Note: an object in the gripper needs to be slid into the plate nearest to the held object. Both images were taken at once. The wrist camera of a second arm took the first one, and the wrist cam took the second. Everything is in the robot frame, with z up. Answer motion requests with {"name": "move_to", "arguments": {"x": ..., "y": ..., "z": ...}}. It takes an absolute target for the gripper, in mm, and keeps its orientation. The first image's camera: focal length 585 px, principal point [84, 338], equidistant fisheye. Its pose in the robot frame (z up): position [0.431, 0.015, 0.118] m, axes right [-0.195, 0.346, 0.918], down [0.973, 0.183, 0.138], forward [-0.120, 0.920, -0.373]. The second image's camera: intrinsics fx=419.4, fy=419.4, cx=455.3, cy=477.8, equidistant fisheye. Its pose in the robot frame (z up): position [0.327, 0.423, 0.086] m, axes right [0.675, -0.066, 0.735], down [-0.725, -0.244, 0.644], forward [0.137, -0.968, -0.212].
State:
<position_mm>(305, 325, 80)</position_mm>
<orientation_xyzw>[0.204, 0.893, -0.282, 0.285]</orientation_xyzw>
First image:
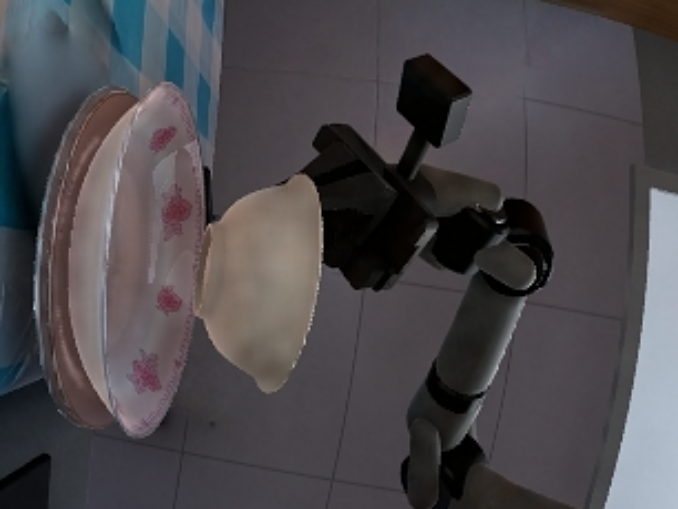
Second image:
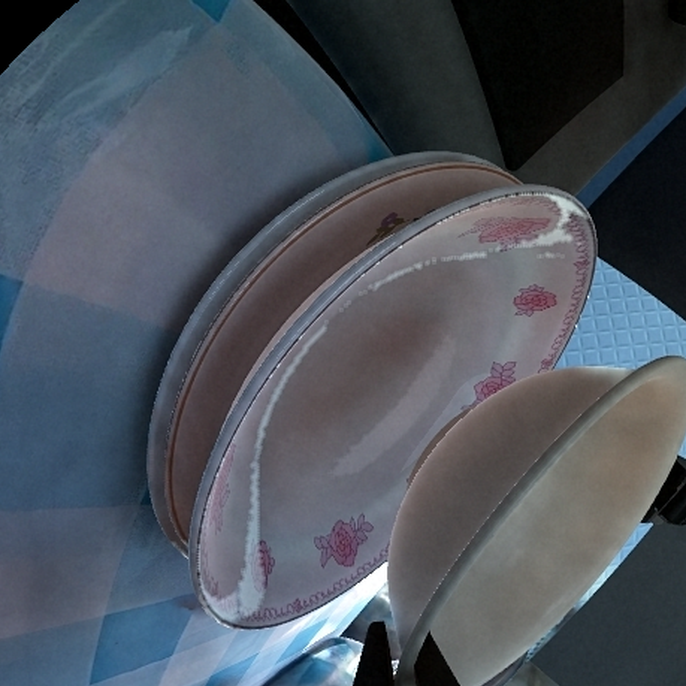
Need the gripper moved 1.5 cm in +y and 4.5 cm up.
{"name": "move_to", "arguments": {"x": 305, "y": 340, "z": 125}}

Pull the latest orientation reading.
[0.204, 0.893, -0.282, 0.285]
